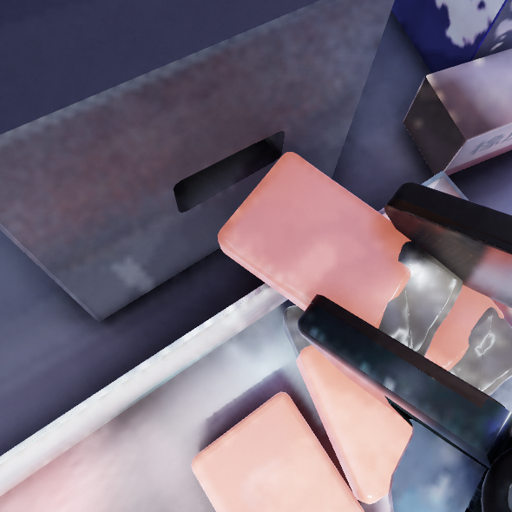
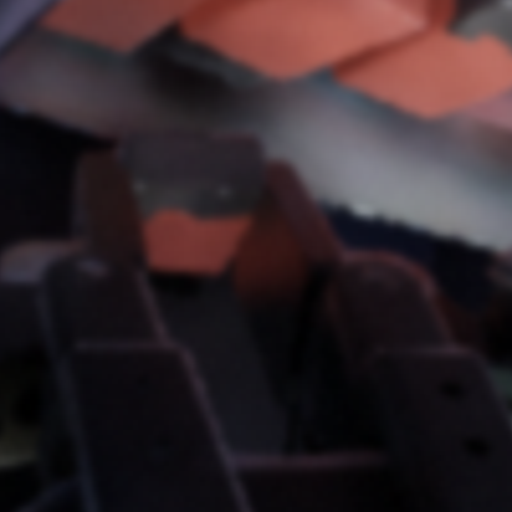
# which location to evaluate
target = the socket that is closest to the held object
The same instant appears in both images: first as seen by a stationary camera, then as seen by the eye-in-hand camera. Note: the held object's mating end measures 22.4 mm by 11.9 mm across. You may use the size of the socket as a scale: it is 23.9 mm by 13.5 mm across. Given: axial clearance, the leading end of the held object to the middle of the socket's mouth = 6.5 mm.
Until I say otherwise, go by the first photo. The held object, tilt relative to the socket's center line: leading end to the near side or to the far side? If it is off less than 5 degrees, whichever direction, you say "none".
near side
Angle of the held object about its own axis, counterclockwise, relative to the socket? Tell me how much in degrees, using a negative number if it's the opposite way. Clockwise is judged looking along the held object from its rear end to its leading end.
8
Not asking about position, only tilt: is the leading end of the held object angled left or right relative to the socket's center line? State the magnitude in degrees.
17 degrees left
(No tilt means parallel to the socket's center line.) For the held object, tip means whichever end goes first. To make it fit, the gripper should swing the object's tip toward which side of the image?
Right
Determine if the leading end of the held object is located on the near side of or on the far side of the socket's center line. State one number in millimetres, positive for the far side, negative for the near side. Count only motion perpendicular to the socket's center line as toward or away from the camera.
1
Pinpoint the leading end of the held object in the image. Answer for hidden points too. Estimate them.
(252, 196)
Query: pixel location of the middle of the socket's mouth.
(232, 170)
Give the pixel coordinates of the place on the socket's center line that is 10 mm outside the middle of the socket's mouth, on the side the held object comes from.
(261, 209)
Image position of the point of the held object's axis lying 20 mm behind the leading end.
(337, 257)
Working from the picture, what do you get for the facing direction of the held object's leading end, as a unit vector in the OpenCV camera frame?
[-0.81, -0.58, 0.02]
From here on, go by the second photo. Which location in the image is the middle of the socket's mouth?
(146, 251)
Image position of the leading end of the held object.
(161, 242)
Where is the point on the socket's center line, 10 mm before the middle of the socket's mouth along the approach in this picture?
(170, 244)
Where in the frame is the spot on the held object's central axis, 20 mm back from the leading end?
(175, 209)
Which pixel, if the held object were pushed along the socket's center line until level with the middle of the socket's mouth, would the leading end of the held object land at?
(146, 247)
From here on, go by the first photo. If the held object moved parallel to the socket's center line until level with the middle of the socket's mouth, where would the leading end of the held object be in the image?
(233, 171)
